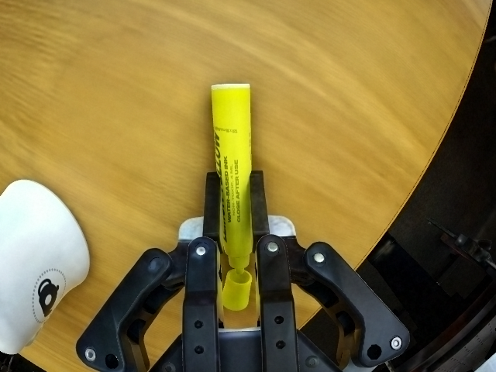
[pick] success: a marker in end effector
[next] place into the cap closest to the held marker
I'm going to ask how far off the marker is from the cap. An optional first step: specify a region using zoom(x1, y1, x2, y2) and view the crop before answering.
zoom(190, 210, 290, 310)
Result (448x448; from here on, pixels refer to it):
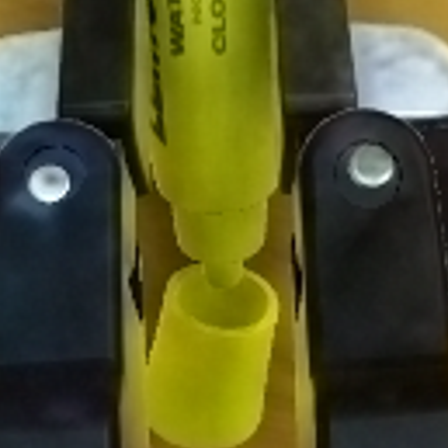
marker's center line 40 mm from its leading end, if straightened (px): x=274, y=41
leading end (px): x=224, y=287
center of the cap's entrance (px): x=222, y=297
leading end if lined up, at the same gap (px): x=223, y=295

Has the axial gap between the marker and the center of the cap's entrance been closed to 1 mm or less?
yes

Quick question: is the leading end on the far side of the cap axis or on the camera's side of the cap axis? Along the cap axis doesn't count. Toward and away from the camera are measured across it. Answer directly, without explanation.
far side

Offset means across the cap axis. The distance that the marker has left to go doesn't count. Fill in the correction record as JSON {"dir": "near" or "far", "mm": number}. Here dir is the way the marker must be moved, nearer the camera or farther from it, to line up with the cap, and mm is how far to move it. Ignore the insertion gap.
{"dir": "near", "mm": 2}
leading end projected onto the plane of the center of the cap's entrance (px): x=223, y=289
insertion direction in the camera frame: [-0.17, 0.93, 0.33]
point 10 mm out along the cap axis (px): x=234, y=242
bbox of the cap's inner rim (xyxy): [176, 267, 269, 328]
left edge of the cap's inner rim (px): x=176, y=287
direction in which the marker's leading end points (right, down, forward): [0.03, 0.94, 0.35]
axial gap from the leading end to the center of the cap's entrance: 0 mm

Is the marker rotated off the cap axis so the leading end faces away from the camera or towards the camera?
away
